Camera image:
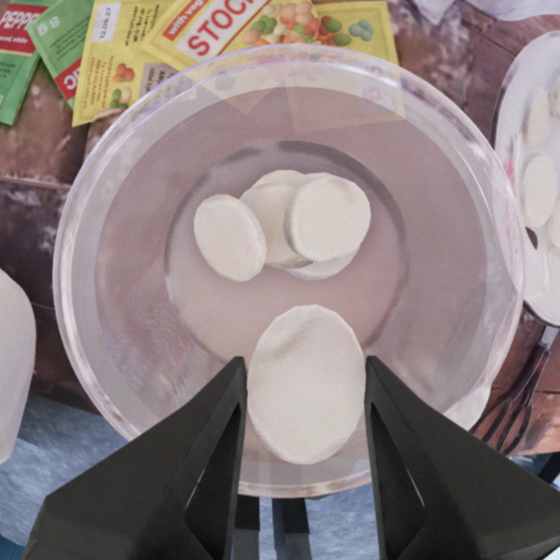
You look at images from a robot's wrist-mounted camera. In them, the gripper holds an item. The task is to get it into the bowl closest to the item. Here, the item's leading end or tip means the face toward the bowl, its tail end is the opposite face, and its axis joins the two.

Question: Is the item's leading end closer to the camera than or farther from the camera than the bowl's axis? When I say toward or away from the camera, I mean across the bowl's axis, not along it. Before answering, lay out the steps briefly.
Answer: Leading end at x=305, y=389, bowl at x=305, y=326
Gap along the axis ≈ 5.5 mm
Pushed straight in, it lands at x=304, y=381
Its miss has a component of 52.9 px farther from the camera
Scale that way ≈ 2.52 px/mm
Offset = 52.9 / 2.52 = 21.0 mm
So: Farther
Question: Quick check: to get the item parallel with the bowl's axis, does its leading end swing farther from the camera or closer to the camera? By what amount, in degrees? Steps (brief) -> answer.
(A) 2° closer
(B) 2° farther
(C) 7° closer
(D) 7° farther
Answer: Leading end at x=305, y=389
10 mm back along its center line: x=303, y=405
If it were straight, that would be at x=309, y=407
The difference has a component of 2.9 px closer to the camera
At about 2.42 px/mm, that's 2.9 / 2.42 = 1.2 mm
Its tail end leans asin(1.2 / 10) = 7° that way, so its leading end points farther from the camera
So: C
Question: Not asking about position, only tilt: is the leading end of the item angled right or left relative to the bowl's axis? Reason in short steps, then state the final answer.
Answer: Leading end at x=305, y=389
10 mm back along its center line: x=303, y=405
If it were straight, that would be at x=309, y=407
The difference has a component of 5.3 px left
At about 3.17 px/mm, that's 5.3 / 3.17 = 1.7 mm
Its tail end leans asin(1.7 / 10) = 10° that way, so its leading end points right
So: Right
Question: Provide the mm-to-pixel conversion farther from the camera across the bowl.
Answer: 2.7
